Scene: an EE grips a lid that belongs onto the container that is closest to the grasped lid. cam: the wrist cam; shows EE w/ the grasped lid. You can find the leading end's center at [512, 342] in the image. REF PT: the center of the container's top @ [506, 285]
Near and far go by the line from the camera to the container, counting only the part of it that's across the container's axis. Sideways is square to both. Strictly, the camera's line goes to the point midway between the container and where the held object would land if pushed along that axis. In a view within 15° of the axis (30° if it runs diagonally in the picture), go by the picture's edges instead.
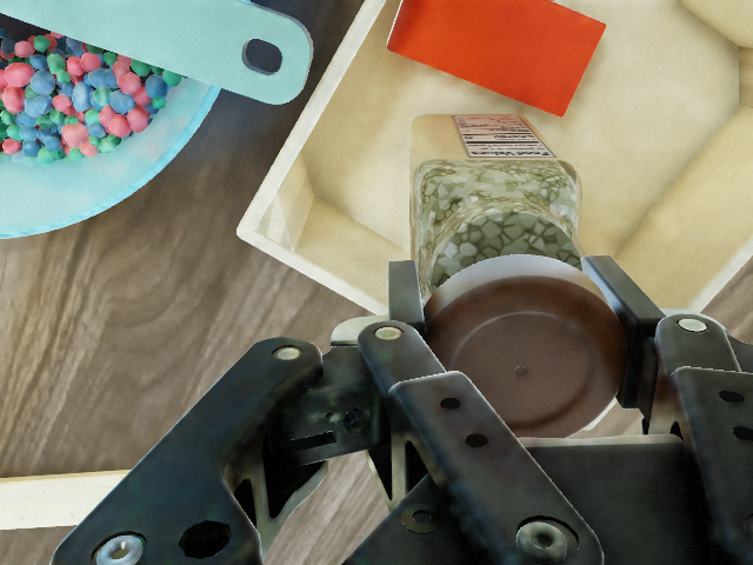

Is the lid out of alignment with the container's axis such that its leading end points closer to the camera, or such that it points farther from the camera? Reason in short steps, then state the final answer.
Leading end at [512, 342]
10 mm back along its center line: [520, 368]
If it were straight, that would be at [519, 365]
The difference has a component of 2.5 px farther from the camera
At about 4.02 px/mm, that's 2.5 / 4.02 = 0.6 mm
Its rear end leans asin(0.6 / 10) = 3° that way, so its leading end points closer to the camera
Final answer: closer
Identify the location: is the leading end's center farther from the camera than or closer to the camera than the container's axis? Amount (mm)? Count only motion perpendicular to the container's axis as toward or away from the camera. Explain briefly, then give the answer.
Leading end at [512, 342], container at [506, 285]
Gap along the axis ≈ 4.2 mm
Pushed straight on, it lands at [509, 333]
Its miss has a component of 46.6 px farther from the camera
Scale that way ≈ 3.89 px/mm
Offset = 46.6 / 3.89 = 12.0 mm
Final answer: farther, 12.0 mm
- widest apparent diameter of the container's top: 167 px
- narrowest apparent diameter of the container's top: 146 px
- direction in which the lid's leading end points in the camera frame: [0.02, -0.46, 0.89]
